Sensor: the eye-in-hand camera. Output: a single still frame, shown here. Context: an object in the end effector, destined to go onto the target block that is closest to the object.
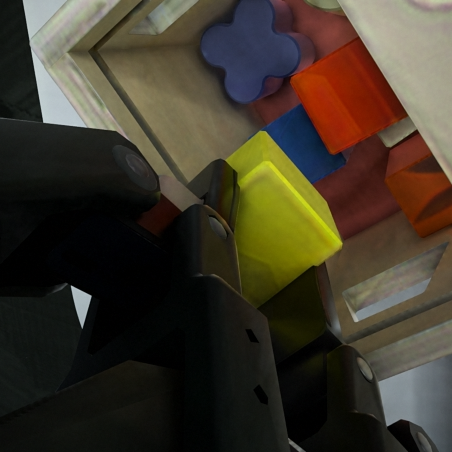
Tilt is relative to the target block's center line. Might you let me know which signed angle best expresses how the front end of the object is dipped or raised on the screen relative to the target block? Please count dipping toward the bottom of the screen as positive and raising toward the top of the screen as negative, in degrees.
-5°
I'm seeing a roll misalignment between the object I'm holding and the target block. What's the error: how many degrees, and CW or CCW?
5° CCW
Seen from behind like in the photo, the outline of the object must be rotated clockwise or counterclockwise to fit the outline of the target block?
clockwise
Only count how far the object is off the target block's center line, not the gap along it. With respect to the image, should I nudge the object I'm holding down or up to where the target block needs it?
up
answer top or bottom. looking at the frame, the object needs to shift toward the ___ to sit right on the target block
top
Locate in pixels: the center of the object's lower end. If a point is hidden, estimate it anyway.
(256, 198)
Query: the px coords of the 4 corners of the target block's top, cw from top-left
(245, 139), (307, 98), (348, 163), (284, 200)
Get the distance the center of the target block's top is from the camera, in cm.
21.2 cm
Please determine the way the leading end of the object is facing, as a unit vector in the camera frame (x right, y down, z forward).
[0.03, -0.43, 0.90]
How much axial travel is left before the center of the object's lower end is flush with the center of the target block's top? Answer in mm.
59.7 mm
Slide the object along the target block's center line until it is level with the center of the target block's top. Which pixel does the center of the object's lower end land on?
(295, 156)
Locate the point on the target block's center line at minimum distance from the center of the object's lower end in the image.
(256, 192)
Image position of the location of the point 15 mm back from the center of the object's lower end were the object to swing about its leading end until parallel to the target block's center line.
(242, 214)
